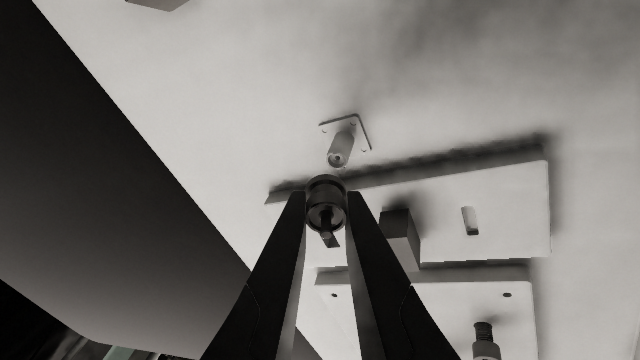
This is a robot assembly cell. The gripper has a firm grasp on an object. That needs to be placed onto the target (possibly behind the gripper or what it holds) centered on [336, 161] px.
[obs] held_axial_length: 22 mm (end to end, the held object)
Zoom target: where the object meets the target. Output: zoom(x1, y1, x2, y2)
zoom(250, 130, 380, 260)
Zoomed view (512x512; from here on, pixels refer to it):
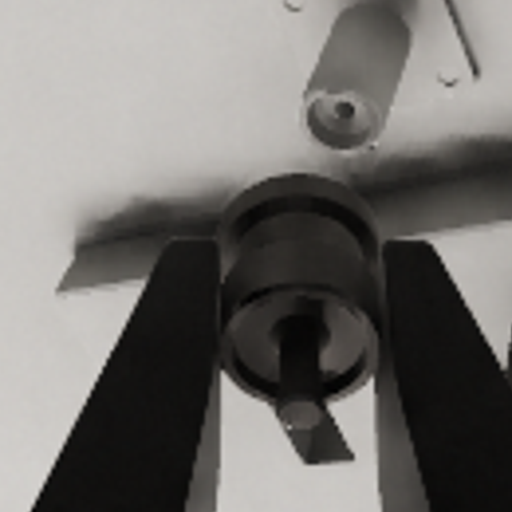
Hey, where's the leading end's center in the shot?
x=297, y=238
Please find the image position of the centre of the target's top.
x=339, y=122
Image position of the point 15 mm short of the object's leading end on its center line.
x=299, y=350
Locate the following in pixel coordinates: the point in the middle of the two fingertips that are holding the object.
x=291, y=272
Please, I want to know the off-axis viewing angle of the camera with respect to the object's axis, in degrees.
37
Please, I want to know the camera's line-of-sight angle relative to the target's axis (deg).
38
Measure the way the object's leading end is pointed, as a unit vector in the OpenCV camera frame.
[0.00, -0.57, 0.82]
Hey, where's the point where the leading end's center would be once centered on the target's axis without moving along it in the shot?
x=312, y=192
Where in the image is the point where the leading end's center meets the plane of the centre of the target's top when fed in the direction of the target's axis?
x=324, y=167
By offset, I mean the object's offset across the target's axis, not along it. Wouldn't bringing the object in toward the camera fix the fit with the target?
Yes
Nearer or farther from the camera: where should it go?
nearer
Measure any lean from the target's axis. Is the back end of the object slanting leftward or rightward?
It slants rightward.
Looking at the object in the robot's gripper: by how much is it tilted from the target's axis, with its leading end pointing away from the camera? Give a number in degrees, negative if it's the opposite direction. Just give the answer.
9
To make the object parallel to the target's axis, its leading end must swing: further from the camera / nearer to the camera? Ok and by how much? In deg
9° nearer
